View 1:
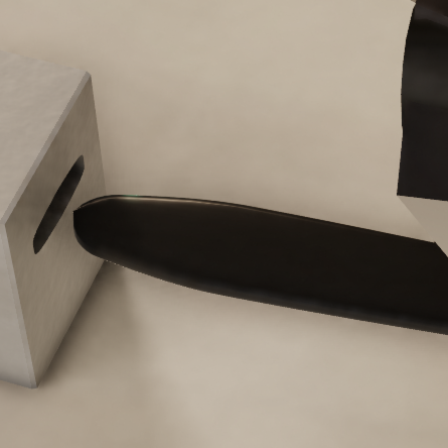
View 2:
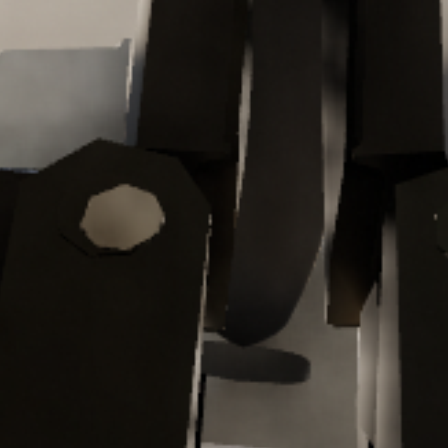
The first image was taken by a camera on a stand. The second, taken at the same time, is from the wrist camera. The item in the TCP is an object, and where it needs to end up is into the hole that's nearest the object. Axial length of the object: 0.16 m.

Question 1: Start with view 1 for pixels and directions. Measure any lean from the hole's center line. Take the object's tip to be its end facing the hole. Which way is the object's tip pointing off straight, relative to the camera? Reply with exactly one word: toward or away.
toward

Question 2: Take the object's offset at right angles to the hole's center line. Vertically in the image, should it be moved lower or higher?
Higher

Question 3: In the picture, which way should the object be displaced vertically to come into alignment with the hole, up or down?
Up

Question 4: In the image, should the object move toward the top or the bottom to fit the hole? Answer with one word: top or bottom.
top

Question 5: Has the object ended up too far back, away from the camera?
Yes

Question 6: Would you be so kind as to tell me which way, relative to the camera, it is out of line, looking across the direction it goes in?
Away from the camera

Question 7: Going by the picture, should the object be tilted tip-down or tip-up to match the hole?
tip-up

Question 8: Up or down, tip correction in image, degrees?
Up 4°

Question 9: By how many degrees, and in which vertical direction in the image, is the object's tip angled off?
4° down
